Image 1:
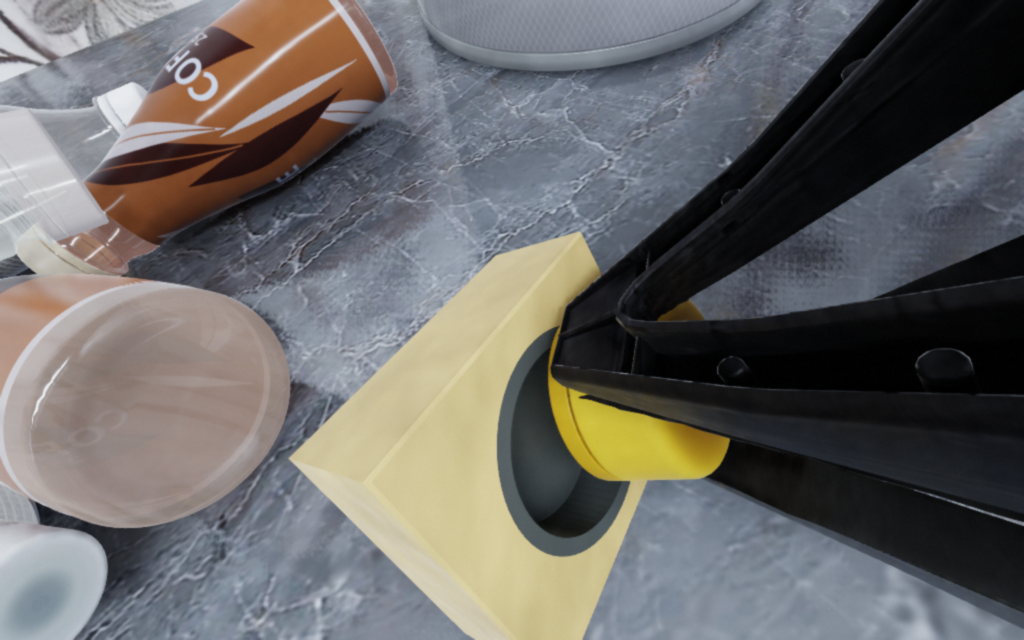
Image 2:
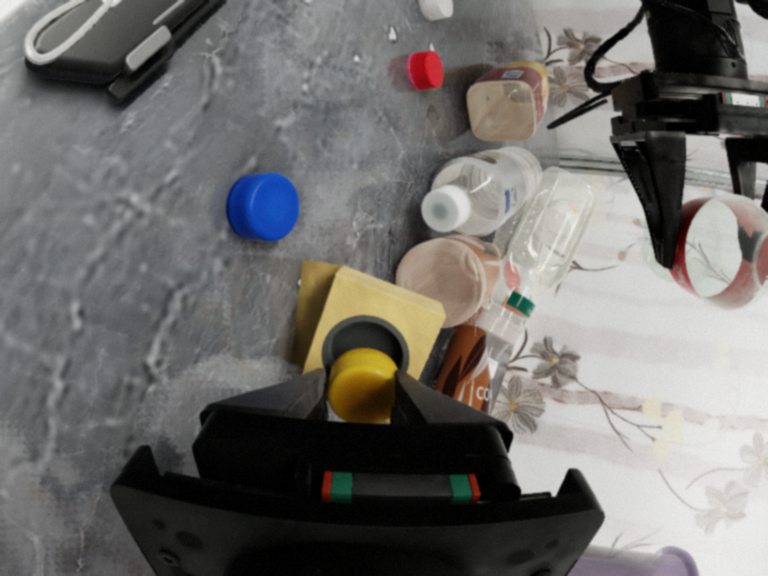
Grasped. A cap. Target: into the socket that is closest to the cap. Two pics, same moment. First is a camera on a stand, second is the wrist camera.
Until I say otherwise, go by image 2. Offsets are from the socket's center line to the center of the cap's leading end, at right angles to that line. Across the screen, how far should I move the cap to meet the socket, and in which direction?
1.9 mm to the left
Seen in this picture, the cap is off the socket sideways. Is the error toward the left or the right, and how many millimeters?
Toward the right, 1.9 mm
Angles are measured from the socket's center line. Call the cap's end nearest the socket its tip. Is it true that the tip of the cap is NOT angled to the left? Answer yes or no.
no
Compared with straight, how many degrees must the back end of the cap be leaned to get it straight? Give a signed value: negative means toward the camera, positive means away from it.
-6°
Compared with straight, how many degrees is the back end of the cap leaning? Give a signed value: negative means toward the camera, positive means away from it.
+6°
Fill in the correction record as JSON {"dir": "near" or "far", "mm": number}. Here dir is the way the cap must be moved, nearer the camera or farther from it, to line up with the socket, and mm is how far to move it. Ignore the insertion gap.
{"dir": "near", "mm": 8.3}
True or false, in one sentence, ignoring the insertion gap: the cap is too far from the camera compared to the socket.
True, it is too far from the camera.
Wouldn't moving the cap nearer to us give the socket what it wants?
Yes
